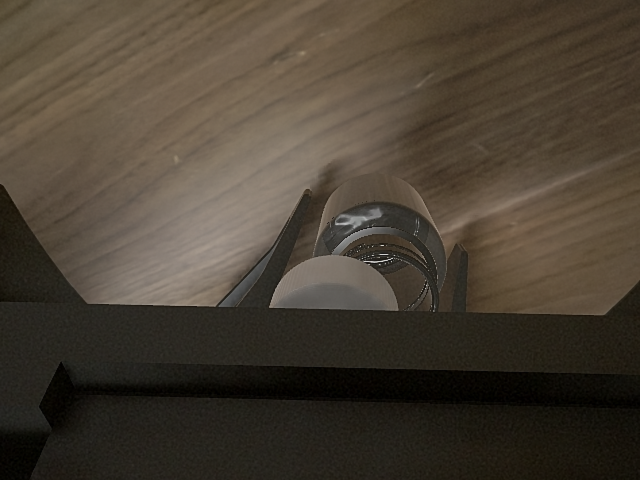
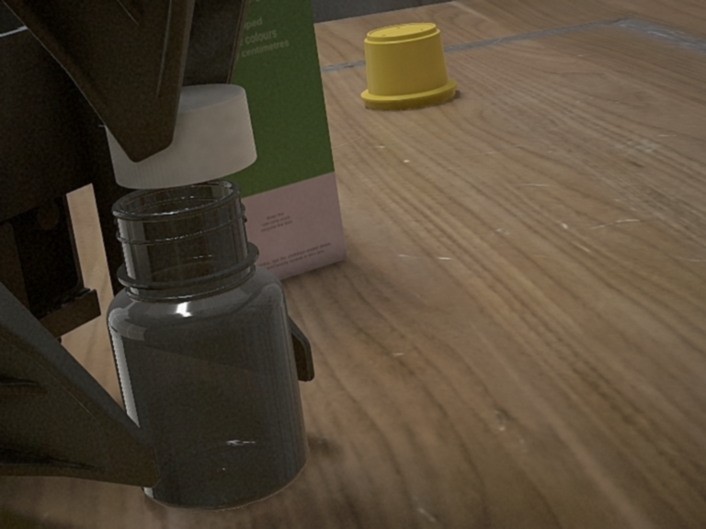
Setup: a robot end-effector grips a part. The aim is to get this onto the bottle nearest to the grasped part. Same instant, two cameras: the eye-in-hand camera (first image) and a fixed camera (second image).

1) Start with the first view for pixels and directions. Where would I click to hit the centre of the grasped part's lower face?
(334, 314)
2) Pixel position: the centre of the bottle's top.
(382, 303)
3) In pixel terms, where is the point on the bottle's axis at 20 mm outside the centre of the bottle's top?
(386, 338)
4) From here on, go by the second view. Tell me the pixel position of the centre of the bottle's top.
(176, 195)
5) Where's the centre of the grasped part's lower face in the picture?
(186, 168)
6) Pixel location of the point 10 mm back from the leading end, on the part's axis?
(179, 131)
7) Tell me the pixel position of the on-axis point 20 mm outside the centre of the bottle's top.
(162, 118)
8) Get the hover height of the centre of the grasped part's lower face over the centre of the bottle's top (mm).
3.2 mm
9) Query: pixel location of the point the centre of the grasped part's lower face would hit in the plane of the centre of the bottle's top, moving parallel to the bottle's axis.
(188, 180)
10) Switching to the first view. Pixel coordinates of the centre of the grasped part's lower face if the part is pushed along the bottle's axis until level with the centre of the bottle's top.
(334, 309)
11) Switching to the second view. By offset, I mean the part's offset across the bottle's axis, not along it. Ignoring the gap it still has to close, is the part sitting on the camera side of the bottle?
No
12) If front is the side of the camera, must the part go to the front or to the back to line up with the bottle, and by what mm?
To the front, 13.9 mm.
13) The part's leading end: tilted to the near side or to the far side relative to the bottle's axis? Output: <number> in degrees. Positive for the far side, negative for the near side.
0
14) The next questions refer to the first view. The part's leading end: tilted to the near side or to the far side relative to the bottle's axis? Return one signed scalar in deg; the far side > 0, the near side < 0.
-1
